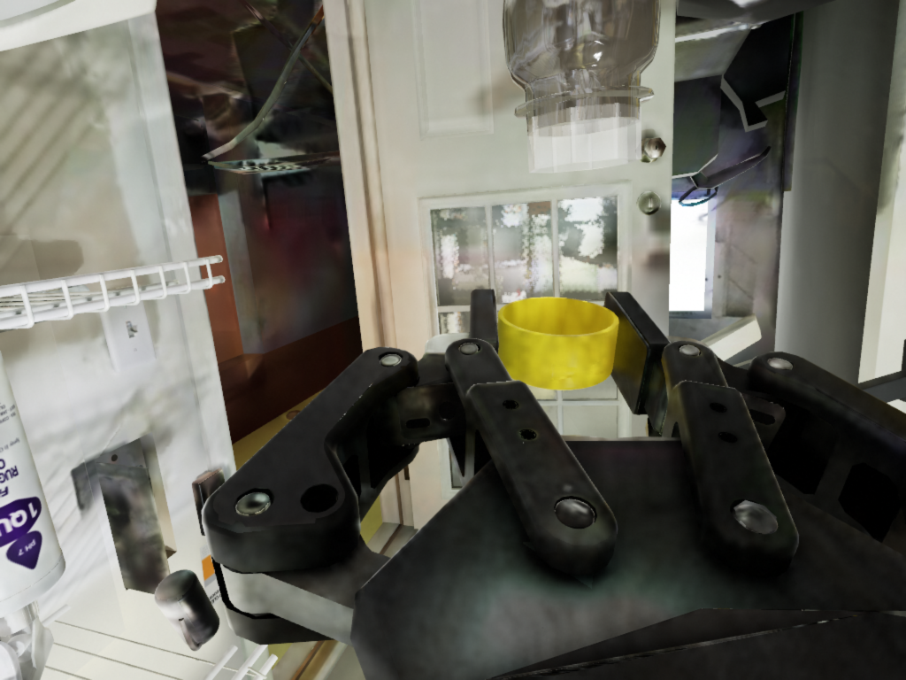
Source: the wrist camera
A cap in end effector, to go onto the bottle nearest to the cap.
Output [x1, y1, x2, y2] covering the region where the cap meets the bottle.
[400, 70, 740, 410]
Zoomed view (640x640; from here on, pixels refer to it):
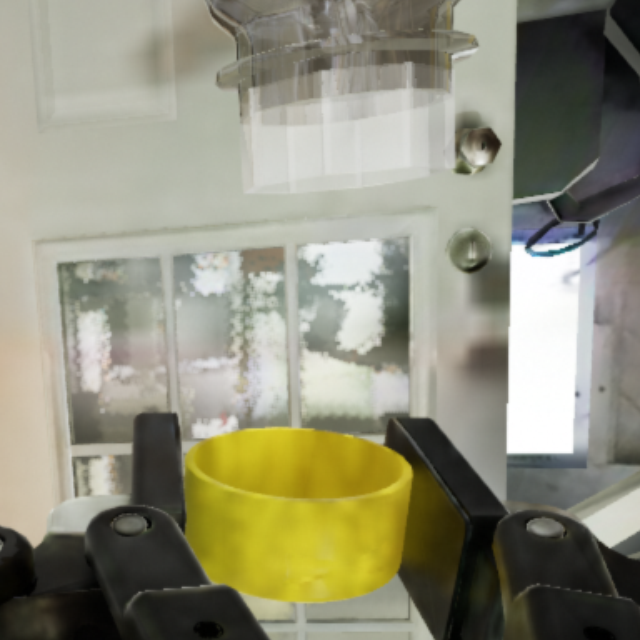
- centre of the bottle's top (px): [345, 182]
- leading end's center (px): [296, 460]
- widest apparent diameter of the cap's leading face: 229 px
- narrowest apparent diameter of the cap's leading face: 75 px
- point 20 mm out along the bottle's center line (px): [348, 326]
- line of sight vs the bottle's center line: 86°
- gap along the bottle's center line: 39.9 mm
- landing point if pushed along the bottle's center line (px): [288, 189]
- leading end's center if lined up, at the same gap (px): [350, 461]

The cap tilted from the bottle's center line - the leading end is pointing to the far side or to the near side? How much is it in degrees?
9° to the near side

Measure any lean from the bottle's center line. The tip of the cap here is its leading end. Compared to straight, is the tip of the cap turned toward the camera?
Yes

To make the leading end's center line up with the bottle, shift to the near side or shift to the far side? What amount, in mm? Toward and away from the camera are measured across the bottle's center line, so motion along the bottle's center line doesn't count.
Can't tell exactly from this view: somewhere between 6.0 mm to the near side and 6.0 mm to the far side. I'd look again from closer, or from another side.

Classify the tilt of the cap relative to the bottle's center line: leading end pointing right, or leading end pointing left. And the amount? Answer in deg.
6° right

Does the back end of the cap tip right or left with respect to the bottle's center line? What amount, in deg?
6° left
